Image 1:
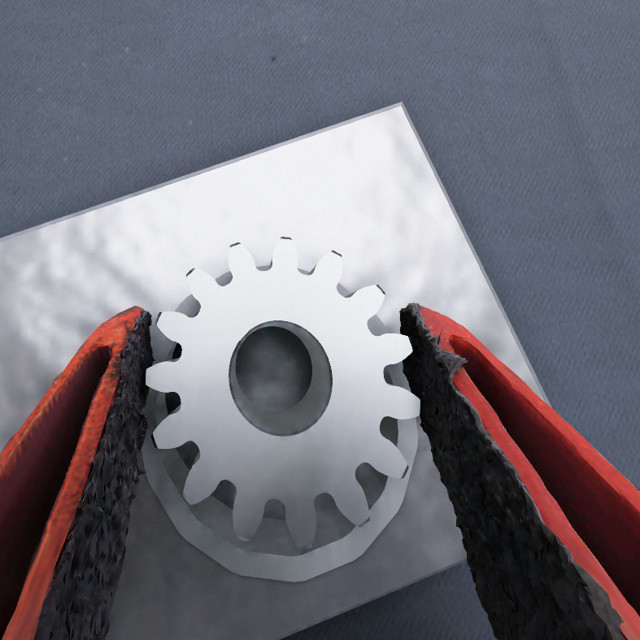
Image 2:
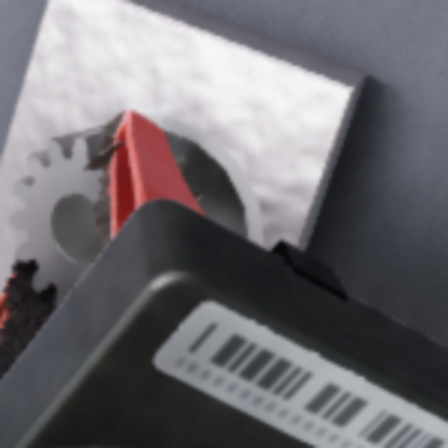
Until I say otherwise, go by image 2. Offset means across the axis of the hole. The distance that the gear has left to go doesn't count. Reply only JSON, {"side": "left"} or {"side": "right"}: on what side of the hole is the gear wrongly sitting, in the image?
{"side": "left"}

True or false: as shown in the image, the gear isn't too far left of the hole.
False

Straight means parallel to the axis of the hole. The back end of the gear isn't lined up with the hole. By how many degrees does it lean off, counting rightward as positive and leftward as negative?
-5°

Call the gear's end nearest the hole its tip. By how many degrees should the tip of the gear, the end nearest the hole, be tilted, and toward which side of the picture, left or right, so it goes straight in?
5° to the left

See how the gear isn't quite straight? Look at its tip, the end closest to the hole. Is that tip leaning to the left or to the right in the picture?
Right

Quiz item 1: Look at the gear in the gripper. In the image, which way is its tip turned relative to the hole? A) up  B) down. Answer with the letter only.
B

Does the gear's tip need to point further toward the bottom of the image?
No

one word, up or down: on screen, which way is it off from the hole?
up
